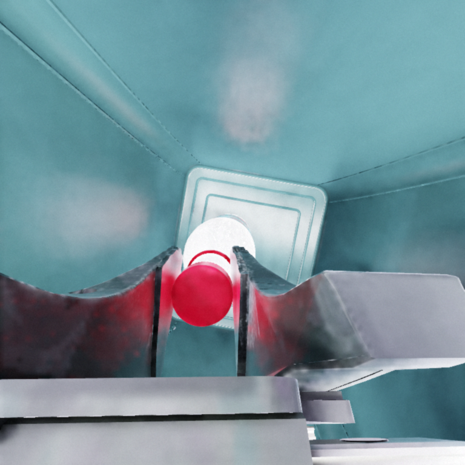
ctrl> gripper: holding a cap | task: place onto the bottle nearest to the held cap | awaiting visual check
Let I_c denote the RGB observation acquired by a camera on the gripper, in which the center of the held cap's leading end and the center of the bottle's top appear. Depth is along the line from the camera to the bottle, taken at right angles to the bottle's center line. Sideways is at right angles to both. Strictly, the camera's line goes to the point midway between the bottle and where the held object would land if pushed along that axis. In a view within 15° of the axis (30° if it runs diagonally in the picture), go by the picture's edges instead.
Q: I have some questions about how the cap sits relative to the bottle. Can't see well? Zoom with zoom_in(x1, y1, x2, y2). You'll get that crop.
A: zoom_in(150, 240, 260, 350)
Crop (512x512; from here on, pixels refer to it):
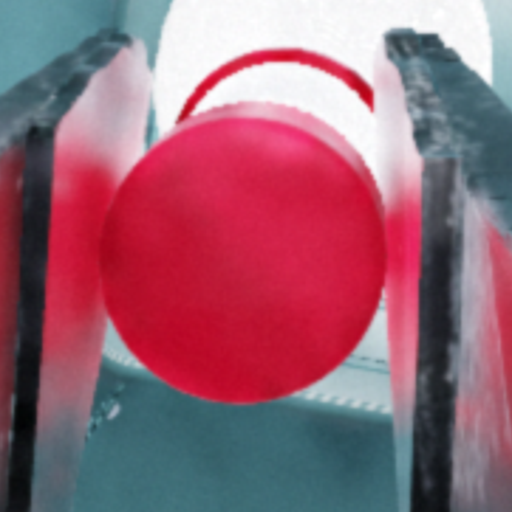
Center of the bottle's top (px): [269, 192]
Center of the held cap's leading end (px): [253, 233]
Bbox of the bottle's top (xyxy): [171, 96, 368, 287]
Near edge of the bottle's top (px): [310, 103]
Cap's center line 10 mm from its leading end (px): [244, 255]
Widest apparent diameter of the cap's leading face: 269 px
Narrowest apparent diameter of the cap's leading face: 264 px
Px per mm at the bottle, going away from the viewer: 7.7
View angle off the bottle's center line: 19°
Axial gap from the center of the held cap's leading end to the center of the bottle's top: 7.7 mm
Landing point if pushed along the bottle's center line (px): [262, 212]
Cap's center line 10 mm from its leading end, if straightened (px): [239, 264]
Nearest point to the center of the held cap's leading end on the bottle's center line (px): [260, 212]
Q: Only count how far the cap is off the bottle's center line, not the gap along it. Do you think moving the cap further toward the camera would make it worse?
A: No
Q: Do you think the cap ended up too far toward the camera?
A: No
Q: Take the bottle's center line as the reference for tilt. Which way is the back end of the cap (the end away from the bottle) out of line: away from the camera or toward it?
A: Toward it
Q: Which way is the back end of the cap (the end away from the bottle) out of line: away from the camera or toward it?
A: Toward it
